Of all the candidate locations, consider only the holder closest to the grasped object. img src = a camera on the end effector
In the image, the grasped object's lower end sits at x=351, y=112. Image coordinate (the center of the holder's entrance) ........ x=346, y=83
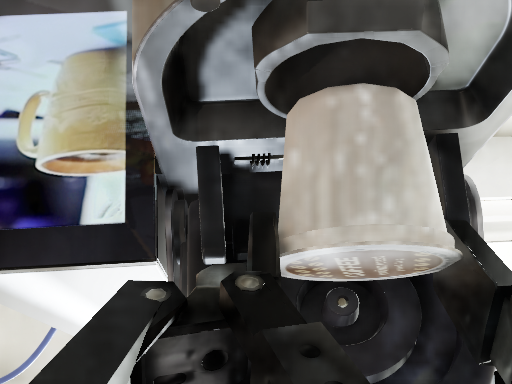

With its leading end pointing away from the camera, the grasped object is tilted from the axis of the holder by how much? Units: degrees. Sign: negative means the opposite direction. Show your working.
Leading end at x=351, y=112
30 mm back along its center line: x=359, y=213
If it were straight, that would be at x=365, y=212
The difference has a component of 1.1 px away from the camera
At about 1.08 px/mm, that's 1.1 / 1.08 = 1.0 mm
Its tail end leans asin(1.0 / 30) = 2° that way, so its leading end points toward the camera
So: -2
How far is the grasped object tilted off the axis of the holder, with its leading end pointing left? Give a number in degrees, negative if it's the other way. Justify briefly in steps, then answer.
Leading end at x=351, y=112
30 mm back along its center line: x=359, y=213
If it were straight, that would be at x=365, y=212
The difference has a component of 6.4 px left
At about 3.77 px/mm, that's 6.4 / 3.77 = 1.7 mm
Its tail end leans asin(1.7 / 30) = 3° that way, so its leading end points right
So: -3
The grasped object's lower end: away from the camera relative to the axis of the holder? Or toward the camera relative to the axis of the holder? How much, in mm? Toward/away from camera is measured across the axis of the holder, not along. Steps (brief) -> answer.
Leading end at x=351, y=112, holder at x=346, y=83
Gap along the axis ≈ 6.9 mm
Pushed straight in, it lands at x=348, y=91
Its miss has a component of 7.5 px away from the camera
Scale that way ≈ 1.7 px/mm
Offset = 7.5 / 1.7 = 4.4 mm
So: away, 4.4 mm
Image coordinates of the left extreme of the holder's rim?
x=266, y=97
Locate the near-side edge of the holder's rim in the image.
x=339, y=38
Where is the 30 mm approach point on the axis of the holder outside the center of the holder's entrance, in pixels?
x=359, y=182
